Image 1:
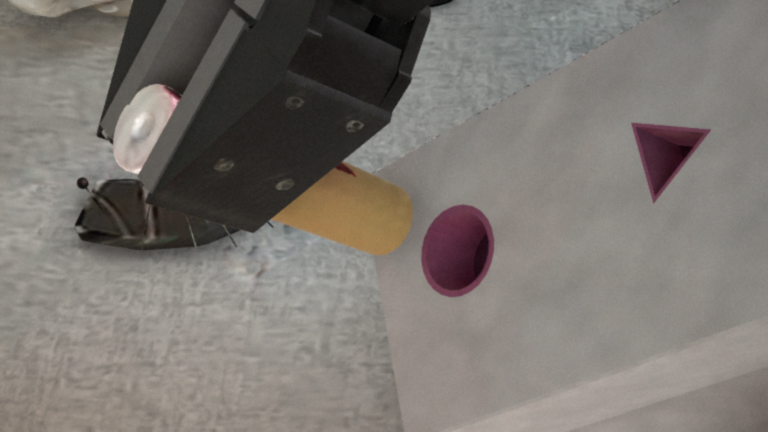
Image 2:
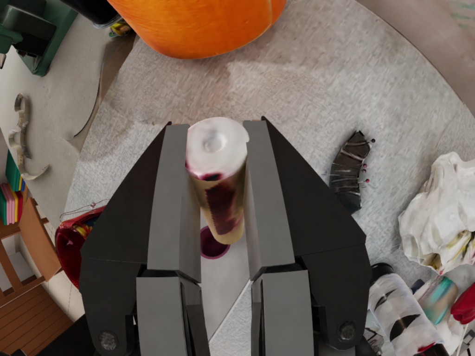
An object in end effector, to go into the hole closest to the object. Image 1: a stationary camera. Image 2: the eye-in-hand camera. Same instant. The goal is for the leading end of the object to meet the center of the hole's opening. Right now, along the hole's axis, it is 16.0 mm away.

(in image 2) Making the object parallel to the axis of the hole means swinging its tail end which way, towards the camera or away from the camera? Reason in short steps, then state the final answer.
If it were straight, the object would be seen about 22° from end-on
It's seen about 17° from end-on
Its tail end leans 22 - 17 = 5° towards the camera, so its leading end points away from the camera
=> Away
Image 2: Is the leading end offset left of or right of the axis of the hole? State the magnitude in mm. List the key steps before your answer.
Leading end at [227, 229], hole at [212, 241]
Gap along the axis ≈ 16.0 mm
Pushed straight in, it lands at [229, 238]
Its miss has a component of 16.8 px right
Scale that way ≈ 1.65 px/mm
Offset = 16.8 / 1.65 = 10.2 mm
=> 10.2 mm right
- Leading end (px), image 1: [385, 219]
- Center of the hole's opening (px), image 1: [456, 250]
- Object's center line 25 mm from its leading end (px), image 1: [311, 191]
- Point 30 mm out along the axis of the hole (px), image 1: [369, 229]
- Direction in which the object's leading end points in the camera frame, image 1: [0.64, 0.25, 0.72]
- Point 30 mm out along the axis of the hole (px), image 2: [204, 222]
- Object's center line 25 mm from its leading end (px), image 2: [224, 212]
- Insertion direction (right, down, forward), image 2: [0.02, 0.58, 0.82]
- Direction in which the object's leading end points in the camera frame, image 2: [0.01, 0.51, 0.86]
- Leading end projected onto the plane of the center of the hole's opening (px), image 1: [429, 231]
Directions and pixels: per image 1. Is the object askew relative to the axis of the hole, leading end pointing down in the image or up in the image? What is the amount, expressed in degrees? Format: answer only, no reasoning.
5° down
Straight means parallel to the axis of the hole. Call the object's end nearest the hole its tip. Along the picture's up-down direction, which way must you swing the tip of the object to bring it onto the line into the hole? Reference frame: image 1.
Upward
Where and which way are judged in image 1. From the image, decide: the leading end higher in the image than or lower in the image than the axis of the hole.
Higher
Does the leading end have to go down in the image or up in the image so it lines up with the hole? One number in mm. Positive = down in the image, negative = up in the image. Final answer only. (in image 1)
3.0
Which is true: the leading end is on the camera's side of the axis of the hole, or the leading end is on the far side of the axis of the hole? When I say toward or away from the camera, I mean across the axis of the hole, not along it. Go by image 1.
Far side
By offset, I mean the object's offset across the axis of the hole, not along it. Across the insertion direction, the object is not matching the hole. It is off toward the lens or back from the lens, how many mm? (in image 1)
Back from the lens, 9.8 mm.
